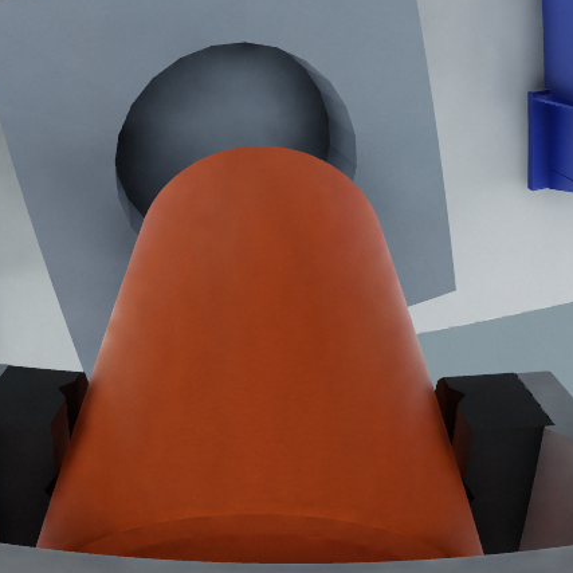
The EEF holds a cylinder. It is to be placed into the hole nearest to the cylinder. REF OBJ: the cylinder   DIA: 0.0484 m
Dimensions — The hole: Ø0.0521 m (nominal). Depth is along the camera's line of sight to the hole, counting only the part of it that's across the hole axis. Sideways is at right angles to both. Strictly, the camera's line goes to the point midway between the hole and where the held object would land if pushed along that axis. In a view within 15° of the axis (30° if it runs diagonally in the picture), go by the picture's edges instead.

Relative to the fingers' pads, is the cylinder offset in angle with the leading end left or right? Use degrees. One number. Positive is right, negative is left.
0
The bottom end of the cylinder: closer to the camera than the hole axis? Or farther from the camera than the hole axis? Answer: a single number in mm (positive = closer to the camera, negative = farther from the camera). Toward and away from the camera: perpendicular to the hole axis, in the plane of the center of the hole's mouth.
-13
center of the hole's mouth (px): (239, 166)
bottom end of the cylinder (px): (261, 261)
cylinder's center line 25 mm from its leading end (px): (260, 332)
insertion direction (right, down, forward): [-0.19, -0.25, 0.95]
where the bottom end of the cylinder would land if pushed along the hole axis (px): (243, 229)
